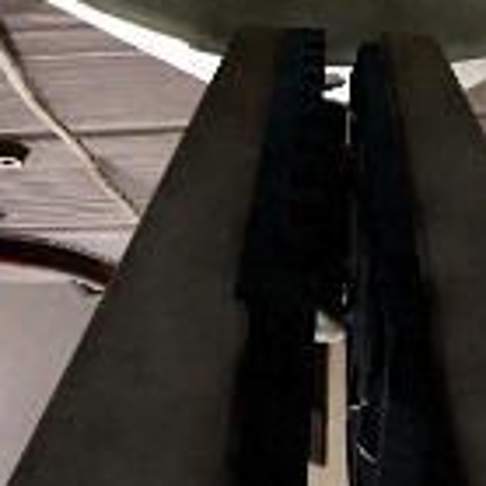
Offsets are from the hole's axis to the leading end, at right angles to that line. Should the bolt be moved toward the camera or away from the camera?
away from the camera
